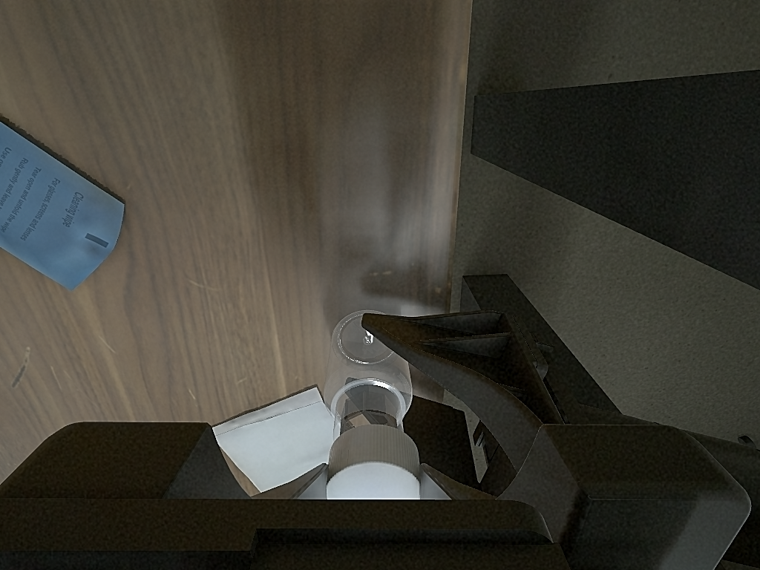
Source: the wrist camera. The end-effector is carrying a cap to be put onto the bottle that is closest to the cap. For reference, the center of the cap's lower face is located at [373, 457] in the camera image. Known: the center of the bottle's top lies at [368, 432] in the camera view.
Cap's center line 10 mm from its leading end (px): [373, 478]
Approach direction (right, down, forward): [-0.03, -0.43, 0.90]
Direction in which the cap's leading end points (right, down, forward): [-0.01, -0.43, 0.90]
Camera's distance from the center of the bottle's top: 18.6 cm
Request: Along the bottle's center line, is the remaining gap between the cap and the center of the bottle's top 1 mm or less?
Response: No
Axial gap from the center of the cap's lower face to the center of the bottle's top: 15.2 mm
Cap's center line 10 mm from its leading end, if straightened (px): [374, 478]
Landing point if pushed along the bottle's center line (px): [373, 429]
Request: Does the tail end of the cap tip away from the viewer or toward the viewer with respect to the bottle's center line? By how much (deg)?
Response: 0.0°
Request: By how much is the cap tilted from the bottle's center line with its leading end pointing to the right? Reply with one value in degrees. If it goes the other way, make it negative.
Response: 1.1
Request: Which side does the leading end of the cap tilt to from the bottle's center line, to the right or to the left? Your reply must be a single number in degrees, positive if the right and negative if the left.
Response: 1.1
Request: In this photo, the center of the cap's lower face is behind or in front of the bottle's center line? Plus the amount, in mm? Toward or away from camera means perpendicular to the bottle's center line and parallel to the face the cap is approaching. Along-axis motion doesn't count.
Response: 1.9 mm in front
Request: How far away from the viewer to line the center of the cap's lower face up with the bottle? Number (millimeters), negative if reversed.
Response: 1.9
